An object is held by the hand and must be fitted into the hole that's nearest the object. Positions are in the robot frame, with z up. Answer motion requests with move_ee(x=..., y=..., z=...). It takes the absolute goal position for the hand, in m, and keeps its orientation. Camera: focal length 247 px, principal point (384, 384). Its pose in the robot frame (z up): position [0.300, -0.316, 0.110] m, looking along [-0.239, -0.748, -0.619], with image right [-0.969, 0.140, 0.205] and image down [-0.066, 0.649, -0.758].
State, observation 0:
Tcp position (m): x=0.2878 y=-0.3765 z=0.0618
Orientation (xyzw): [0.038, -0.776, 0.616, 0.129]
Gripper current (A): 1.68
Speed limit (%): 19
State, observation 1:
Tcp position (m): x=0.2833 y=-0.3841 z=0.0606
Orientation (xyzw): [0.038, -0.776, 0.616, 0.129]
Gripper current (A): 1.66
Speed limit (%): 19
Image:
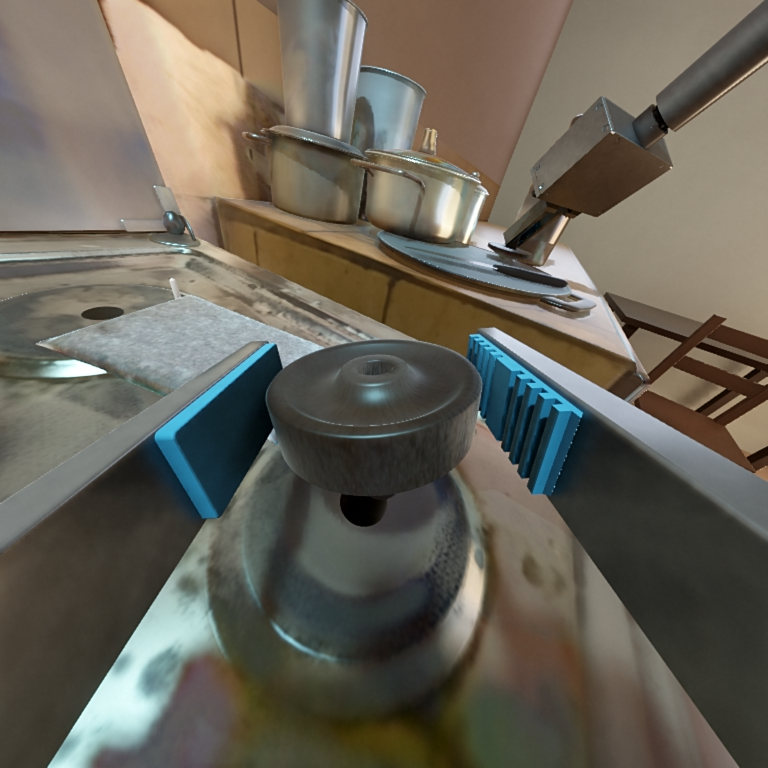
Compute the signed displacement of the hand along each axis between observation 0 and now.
x=-0.0045 y=-0.0076 z=-0.0012
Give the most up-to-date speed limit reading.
19%
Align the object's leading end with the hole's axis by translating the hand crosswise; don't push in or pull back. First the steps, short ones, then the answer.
Now at x=0.2833 y=-0.3841 z=0.0606
Move by x=0.0054 y=-0.0005 z=0.0000
x: 0.2833 + 0.0054 = 0.2887
y: -0.3841 - 0.0005 = -0.3846
z: 0.0606 + 0.0000 = 0.0606
Final answer: move_ee(x=0.2887, y=-0.3846, z=0.0606)
